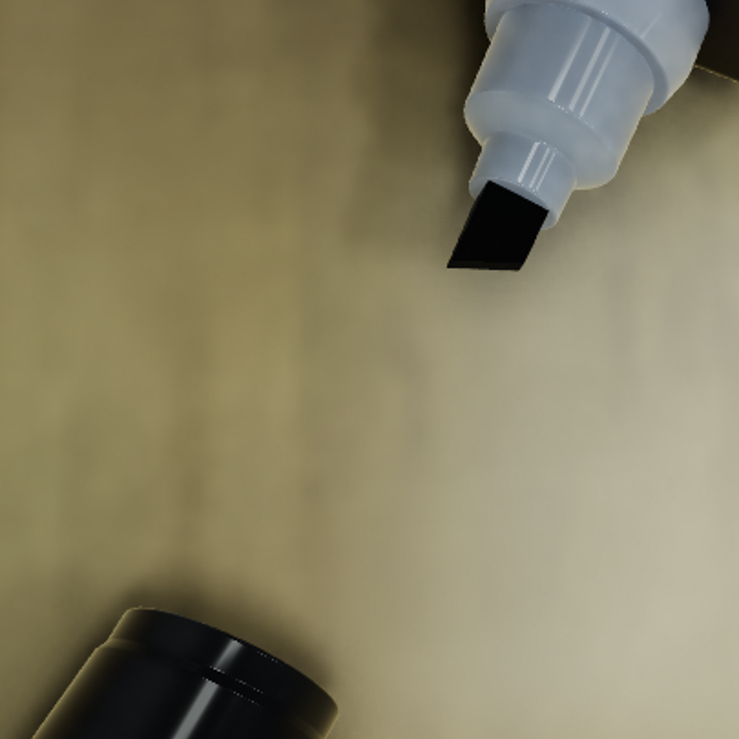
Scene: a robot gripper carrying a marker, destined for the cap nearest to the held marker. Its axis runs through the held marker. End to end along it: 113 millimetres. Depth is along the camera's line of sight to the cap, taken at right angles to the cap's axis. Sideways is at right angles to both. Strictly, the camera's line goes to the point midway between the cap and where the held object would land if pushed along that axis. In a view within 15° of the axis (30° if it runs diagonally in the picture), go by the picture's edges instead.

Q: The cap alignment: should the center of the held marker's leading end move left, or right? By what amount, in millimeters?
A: left, 0.6 mm
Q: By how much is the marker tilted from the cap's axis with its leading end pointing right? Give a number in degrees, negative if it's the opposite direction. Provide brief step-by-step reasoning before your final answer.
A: Leading end at [467, 273]
20 mm back along its center line: [563, 59]
If it were straight, that would be at [585, 69]
The difference has a component of 24.1 px left
At about 13.66 px/mm, that's 24.1 / 13.66 = 1.8 mm
Its tail end leans asin(1.8 / 20) = 5° that way, so its leading end points right
Answer: 5
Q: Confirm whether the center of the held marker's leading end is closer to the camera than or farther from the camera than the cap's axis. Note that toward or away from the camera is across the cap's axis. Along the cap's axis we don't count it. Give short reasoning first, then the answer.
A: Leading end at [467, 273], cap at [235, 661]
Gap along the axis ≈ 32.6 mm
Pushed straight in, it lands at [246, 659]
Its miss has a component of 7.6 px closer to the camera
Scale that way ≈ 3.1 px/mm
Offset = 7.6 / 3.1 = 2.5 mm
Answer: closer
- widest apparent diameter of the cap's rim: 203 px
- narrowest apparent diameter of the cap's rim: 40 px
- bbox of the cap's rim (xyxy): [142, 613, 325, 707]
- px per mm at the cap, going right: 15.6
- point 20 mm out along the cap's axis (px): [374, 420]
